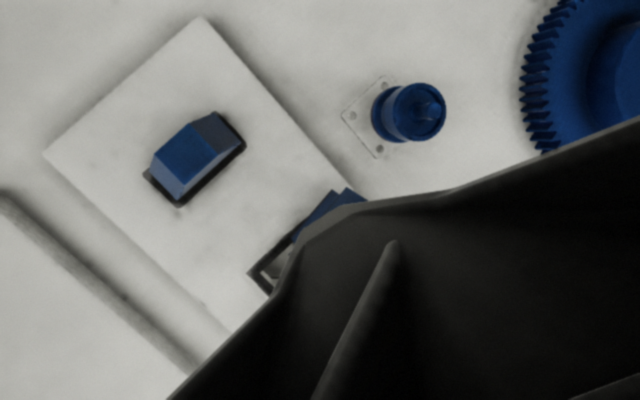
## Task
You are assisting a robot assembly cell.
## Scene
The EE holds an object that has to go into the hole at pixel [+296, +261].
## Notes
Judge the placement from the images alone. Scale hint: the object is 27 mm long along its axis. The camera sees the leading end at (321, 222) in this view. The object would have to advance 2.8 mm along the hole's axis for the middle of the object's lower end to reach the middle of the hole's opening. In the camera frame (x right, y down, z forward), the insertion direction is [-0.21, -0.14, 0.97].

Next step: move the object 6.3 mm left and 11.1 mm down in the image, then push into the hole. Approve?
Not yet. Swing the object's back end 4° left and 6° up in the image, pivoting on its leading end. Then make that move, and guide it straight in.
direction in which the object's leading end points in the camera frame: [-0.27, -0.23, 0.93]
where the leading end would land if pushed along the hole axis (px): (319, 220)
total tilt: 7°
